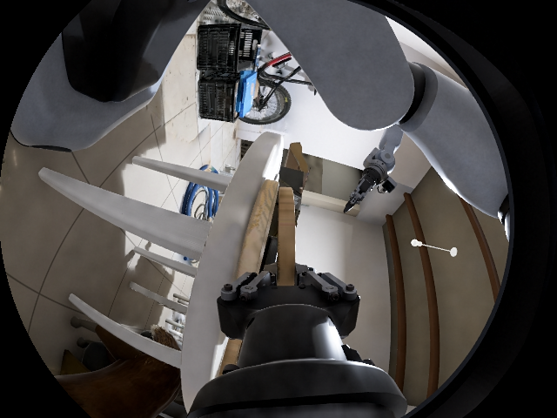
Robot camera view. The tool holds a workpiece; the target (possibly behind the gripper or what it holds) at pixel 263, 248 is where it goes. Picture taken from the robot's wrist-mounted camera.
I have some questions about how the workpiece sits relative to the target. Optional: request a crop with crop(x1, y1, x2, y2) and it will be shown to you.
crop(160, 140, 430, 410)
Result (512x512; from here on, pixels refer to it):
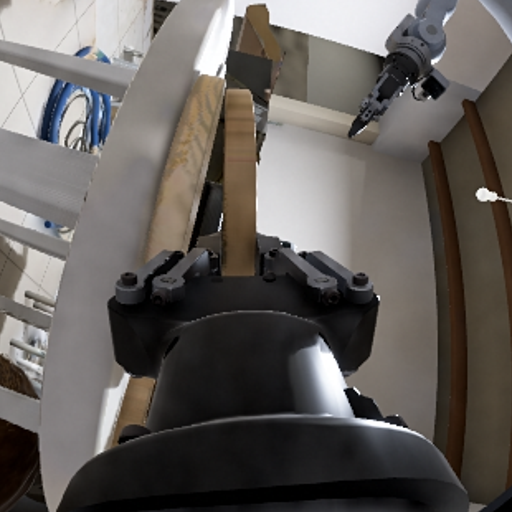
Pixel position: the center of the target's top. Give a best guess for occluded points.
(196, 205)
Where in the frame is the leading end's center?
(223, 213)
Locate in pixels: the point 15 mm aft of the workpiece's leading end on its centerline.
(241, 214)
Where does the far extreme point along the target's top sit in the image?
(198, 206)
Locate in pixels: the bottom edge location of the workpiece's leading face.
(220, 331)
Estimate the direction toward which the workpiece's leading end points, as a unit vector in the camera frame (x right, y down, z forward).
[-1.00, -0.02, 0.01]
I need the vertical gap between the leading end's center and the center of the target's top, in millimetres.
22.8 mm
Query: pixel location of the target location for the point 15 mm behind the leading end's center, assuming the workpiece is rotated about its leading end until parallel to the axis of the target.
(240, 217)
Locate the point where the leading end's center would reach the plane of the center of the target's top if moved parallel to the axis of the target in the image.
(196, 207)
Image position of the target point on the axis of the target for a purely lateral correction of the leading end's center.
(224, 212)
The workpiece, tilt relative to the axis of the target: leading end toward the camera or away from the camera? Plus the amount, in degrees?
Away, 3°
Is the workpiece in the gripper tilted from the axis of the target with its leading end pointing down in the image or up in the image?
Down
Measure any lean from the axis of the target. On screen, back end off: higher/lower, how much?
Higher, 12°
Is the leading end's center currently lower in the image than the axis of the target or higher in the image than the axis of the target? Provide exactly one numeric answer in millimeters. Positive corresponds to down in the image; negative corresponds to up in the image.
1.5
